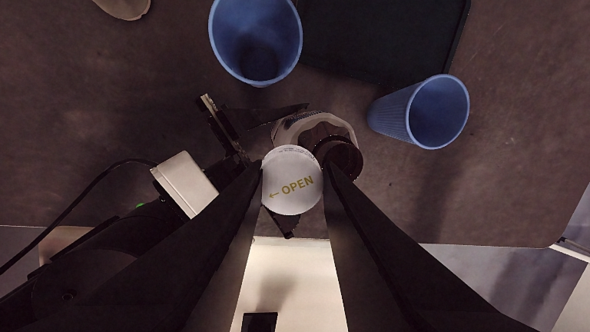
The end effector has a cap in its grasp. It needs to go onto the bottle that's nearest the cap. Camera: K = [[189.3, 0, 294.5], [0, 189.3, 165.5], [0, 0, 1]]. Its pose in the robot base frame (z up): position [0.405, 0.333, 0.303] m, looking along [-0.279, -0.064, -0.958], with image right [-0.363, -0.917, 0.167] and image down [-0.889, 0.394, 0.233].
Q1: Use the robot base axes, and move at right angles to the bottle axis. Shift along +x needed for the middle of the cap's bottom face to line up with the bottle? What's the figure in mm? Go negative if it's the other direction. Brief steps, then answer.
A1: Move right ≈ 30.9 mm, along [-0.37, -0.93, 0.00]
Move toward the bottom of the picture ≈ -1.7 mm, along [-0.93, 0.37, 0.00]
x: 30.9 × -0.37 + -1.7 × -0.93 = -9.9 mm
Answer: -9.9

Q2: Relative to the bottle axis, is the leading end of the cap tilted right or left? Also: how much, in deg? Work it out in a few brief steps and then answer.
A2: Leading end at (289, 173)
10 mm back along its center line: (289, 182)
If it were straight, that would be at (292, 179)
The difference has a component of 2.9 px left
At about 2.19 px/mm, that's 2.9 / 2.19 = 1.3 mm
Its rear end leans asin(1.3 / 10) = 7° that way, so its leading end points right
Answer: Right, 7°

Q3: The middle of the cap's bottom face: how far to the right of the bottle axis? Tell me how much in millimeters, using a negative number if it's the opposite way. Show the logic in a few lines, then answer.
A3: Leading end at (289, 173), bottle at (343, 165)
Gap along the axis ≈ 6.0 mm
Pushed straight on, it lands at (288, 170)
Its miss has a component of 54.8 px left
Scale that way ≈ 1.78 px/mm
Offset = 54.8 / 1.78 = 30.8 mm
Answer: -30.8

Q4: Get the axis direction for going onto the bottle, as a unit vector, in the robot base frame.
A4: [0.00, 0.00, -1.00]

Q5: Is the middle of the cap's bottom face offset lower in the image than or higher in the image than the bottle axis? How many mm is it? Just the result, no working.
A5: Lower, 1.7 mm

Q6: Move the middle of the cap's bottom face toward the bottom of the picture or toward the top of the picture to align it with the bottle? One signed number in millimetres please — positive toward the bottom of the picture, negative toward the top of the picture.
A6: -1.7

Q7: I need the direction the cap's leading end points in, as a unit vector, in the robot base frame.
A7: [0.07, -0.17, -0.98]

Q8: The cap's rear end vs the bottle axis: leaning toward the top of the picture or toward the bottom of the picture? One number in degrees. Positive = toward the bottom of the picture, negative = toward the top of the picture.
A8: 7

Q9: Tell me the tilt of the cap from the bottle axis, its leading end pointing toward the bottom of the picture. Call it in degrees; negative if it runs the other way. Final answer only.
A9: -7
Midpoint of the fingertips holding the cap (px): (290, 171)
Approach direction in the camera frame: [-0.17, -0.23, 0.96]
